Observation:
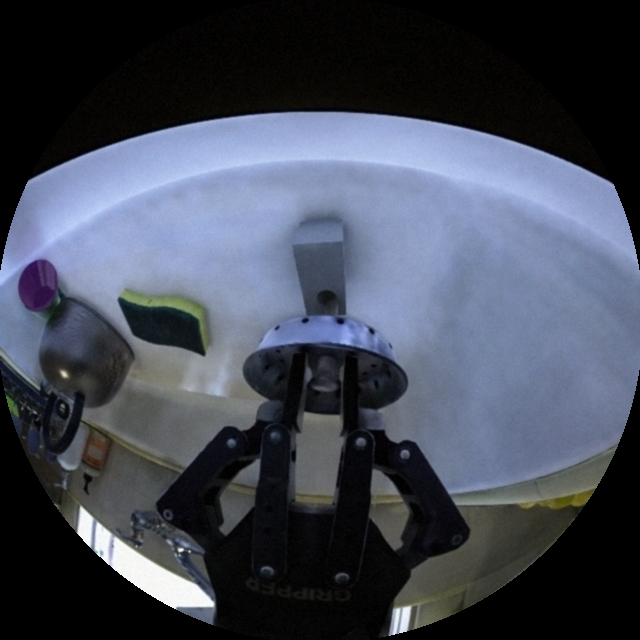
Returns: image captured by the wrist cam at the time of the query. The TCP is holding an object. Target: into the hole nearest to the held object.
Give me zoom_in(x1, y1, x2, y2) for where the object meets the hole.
zoom_in(280, 260, 380, 360)
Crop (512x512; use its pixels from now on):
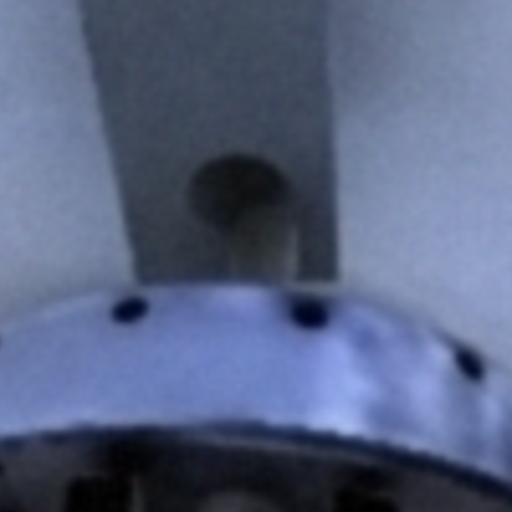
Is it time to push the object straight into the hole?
Not yet. Move the object 3.7 mm to the left and 2.1 mm nearer to the camera. Then guide it straight in.
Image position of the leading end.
(267, 220)
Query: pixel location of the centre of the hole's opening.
(239, 195)
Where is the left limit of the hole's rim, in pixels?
(186, 192)
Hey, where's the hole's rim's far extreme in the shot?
(237, 233)
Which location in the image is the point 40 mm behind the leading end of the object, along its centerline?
(242, 483)
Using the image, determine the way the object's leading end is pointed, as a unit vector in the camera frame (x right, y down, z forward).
[0.10, -0.75, 0.66]
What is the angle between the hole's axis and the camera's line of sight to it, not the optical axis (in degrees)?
41.8°
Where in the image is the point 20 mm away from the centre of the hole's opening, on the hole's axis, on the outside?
(231, 309)
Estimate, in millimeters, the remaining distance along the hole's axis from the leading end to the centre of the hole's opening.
2.3 mm
